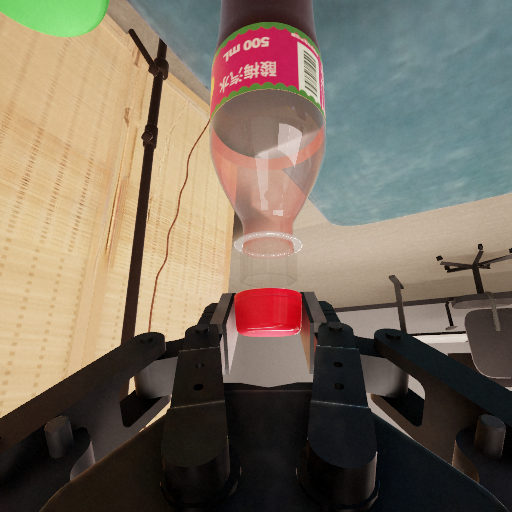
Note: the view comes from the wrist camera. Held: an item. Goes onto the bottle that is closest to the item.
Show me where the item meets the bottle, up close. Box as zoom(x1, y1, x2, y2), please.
zoom(210, 250, 320, 360)
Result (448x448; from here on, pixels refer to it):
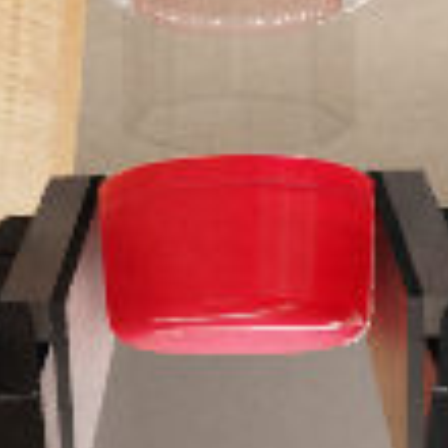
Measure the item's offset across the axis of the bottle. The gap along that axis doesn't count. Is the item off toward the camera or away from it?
away
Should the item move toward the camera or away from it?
toward
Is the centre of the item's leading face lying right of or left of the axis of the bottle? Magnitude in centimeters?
0.0 cm
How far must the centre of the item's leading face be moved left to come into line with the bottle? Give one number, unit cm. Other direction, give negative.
0.0
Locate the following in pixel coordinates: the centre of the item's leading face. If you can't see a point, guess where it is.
(236, 186)
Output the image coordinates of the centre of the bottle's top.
(238, 126)
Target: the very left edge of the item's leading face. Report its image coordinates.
(100, 189)
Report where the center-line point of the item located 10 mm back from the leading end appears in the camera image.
(237, 272)
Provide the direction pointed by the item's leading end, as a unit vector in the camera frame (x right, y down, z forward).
[-0.01, -0.94, 0.35]
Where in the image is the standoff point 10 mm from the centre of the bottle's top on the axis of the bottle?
(238, 215)
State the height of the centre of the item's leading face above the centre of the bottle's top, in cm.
0.5
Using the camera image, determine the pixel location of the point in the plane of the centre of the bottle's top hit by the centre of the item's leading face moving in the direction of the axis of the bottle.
(235, 147)
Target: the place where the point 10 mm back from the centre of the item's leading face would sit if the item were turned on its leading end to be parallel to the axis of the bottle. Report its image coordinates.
(236, 272)
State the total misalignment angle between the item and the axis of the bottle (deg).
1
